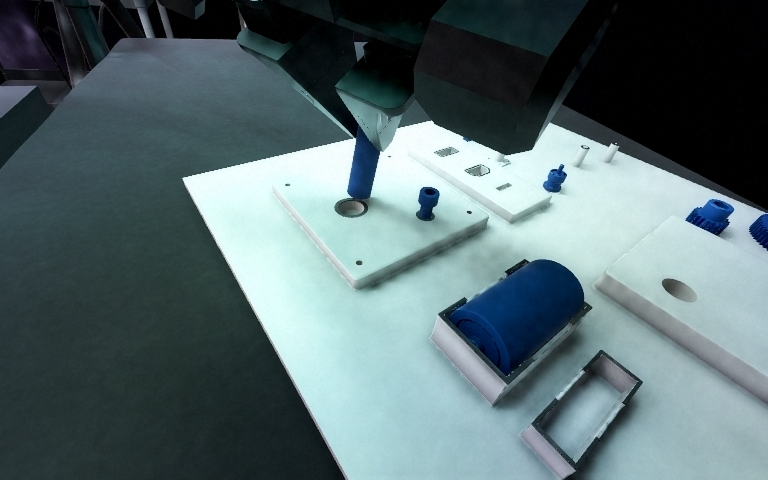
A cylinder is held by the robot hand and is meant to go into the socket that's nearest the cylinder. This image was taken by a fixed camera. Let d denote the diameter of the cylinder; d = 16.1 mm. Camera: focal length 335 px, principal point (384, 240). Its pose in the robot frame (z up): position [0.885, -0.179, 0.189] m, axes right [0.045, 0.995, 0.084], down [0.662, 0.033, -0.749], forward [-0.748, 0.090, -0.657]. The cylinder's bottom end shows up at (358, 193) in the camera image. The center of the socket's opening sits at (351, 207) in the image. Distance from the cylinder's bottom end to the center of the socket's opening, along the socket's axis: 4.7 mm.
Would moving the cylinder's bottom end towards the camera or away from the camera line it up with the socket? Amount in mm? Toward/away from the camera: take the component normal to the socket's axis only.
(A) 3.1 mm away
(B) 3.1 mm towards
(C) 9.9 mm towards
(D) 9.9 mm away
C
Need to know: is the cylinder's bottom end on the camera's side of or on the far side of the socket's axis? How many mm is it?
9.9 mm to the far side
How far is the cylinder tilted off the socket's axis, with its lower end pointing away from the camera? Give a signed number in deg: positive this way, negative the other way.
-2.3
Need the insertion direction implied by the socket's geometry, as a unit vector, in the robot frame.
[0.00, 0.00, -1.00]
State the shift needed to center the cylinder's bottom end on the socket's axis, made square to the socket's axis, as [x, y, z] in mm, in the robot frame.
[9.9, -4.6, 0.0]
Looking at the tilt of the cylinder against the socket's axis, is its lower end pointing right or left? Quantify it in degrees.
7.9° left
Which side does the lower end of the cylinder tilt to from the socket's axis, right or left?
Left
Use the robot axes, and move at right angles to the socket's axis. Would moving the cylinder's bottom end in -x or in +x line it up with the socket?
+x
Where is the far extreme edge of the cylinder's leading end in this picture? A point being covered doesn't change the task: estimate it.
(358, 187)
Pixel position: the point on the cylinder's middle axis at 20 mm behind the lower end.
(364, 167)
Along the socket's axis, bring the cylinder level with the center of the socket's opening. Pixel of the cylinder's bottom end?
(358, 199)
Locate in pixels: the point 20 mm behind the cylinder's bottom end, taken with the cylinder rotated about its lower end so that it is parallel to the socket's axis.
(359, 167)
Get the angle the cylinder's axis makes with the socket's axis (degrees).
8.2
